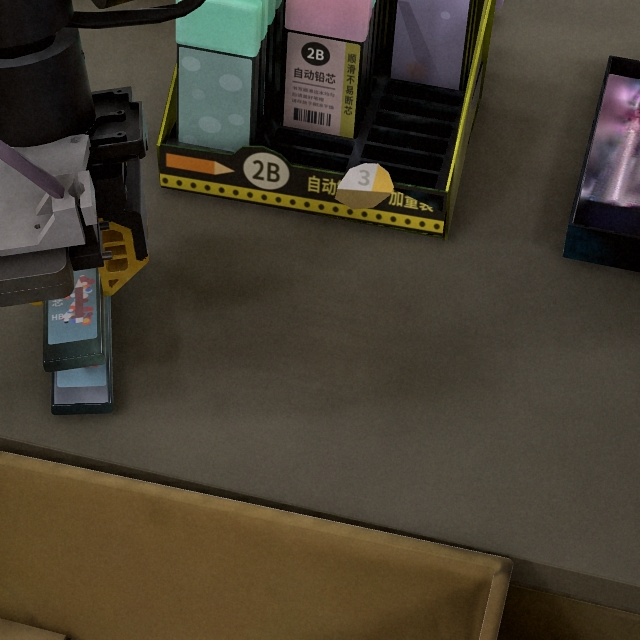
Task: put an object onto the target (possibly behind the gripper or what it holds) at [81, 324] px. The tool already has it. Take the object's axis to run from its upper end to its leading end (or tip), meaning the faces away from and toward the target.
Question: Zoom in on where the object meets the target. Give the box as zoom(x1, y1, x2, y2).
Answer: zoom(0, 130, 290, 420)
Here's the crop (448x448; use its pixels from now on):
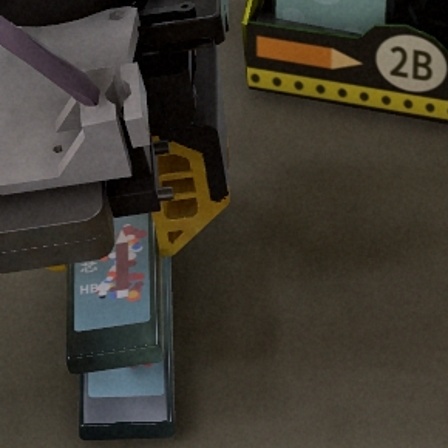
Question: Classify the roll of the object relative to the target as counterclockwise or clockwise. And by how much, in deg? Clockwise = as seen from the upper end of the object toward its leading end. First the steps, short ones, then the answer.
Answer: Across its leading end, its midline runs from [69, 265] to [162, 252]
Matched to the target, that would run from [69, 265] to [162, 252]
So it's rolled about 0°
Answer: 0°
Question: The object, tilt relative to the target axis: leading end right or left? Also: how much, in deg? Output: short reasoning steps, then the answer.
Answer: Leading end at [116, 258]
10 mm back along its center line: [110, 235]
If it were straight, that would be at [115, 236]
The difference has a component of 4.4 px left
At about 3.08 px/mm, that's 4.4 / 3.08 = 1.4 mm
Its upper end leans asin(1.4 / 10) = 8° that way, so its leading end points right
Answer: Right, 8°
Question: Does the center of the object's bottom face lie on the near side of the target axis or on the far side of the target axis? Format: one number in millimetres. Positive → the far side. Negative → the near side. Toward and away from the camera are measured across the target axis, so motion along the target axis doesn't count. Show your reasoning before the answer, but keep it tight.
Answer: Leading end at [116, 258], target at [125, 300]
Gap along the axis ≈ 16.2 mm
Pushed straight on, it lands at [117, 294]
Its miss has a component of 6.4 px to the far side
Scale that way ≈ 2.08 px/mm
Offset = 6.4 / 2.08 = 3.1 mm
Answer: 3.1
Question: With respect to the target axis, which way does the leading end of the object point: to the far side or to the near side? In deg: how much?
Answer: Near side, 5°
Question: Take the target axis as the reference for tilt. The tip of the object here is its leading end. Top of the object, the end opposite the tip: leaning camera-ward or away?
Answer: Away
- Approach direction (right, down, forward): [-0.05, 0.72, 0.69]
